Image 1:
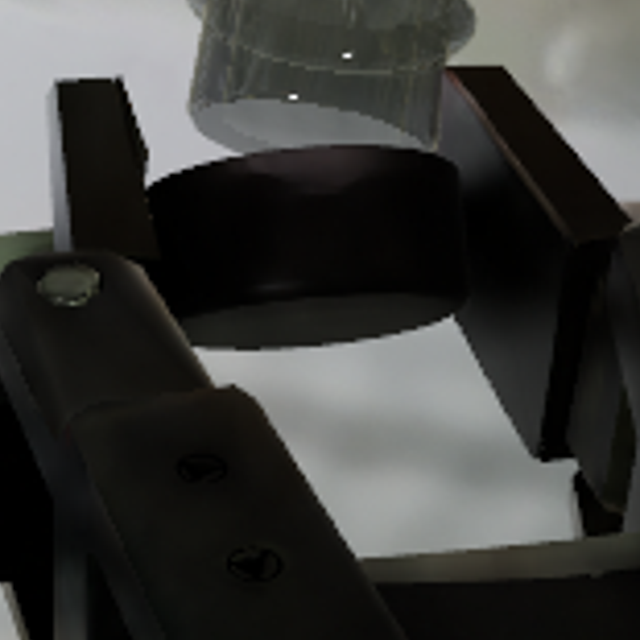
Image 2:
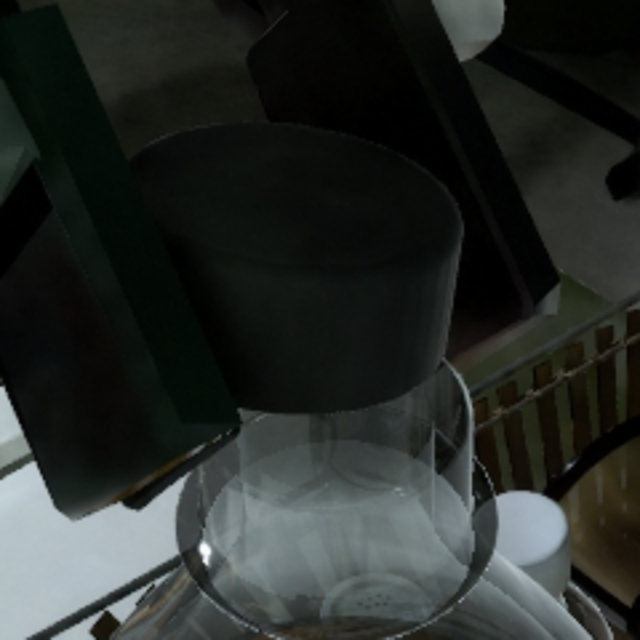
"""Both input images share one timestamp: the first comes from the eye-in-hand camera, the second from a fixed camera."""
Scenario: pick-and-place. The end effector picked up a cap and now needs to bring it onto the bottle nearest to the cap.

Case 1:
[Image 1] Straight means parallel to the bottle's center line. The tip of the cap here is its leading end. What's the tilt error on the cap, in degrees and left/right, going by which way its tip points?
14.7° left

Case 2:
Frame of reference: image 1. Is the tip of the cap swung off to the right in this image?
No.

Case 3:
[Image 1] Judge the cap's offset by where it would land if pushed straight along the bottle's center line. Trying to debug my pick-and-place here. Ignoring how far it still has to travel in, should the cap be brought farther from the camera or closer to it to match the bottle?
Farther

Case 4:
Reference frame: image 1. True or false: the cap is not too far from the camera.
True
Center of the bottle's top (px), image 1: (307, 140)
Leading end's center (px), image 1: (297, 189)
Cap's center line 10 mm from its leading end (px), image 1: (306, 295)
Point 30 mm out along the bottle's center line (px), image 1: (249, 445)
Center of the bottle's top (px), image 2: (328, 403)
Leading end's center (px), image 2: (273, 320)
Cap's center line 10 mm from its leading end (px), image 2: (286, 218)
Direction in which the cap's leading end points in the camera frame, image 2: [-0.10, 0.91, 0.40]
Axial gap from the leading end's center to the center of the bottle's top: 0.65 cm
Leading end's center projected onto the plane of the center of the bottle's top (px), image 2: (278, 375)
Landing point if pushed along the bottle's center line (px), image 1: (309, 122)
